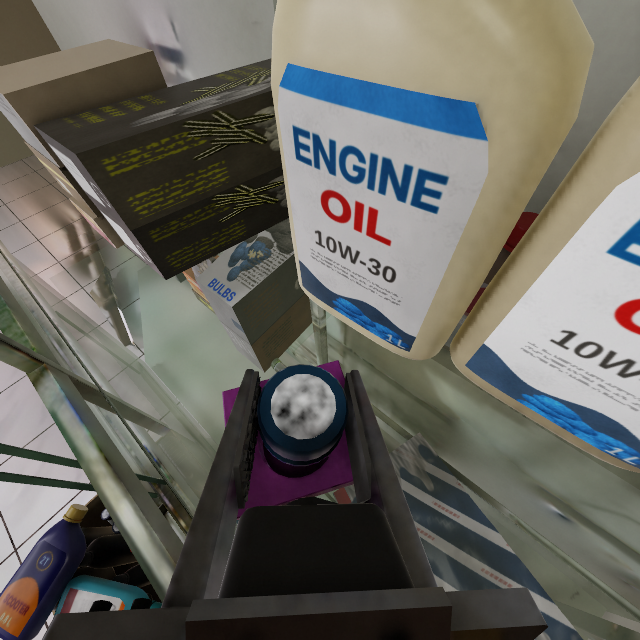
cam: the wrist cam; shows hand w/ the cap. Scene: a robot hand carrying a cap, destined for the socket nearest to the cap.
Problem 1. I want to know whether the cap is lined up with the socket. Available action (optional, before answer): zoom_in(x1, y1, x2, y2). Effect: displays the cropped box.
zoom_in(230, 350, 380, 500)
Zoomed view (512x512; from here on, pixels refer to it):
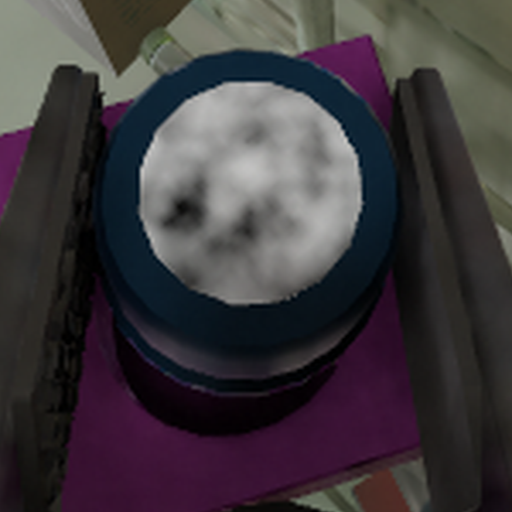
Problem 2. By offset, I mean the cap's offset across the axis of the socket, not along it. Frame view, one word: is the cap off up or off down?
up
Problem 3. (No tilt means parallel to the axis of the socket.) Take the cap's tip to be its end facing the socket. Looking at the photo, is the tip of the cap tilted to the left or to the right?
To the left.
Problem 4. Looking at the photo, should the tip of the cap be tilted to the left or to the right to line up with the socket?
To the right.
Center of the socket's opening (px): (226, 284)
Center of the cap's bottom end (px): (244, 237)
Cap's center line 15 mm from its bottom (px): (248, 208)
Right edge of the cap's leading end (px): (387, 240)
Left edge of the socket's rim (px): (93, 286)
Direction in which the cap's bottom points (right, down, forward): [-0.09, 0.54, 0.83]
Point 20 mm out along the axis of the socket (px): (210, 252)
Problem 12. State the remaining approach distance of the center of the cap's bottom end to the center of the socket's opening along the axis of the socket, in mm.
Unclear when looking along the axis: about 16 to 34 mm. A look from the side would settle it.
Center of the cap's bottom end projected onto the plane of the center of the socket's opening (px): (258, 276)
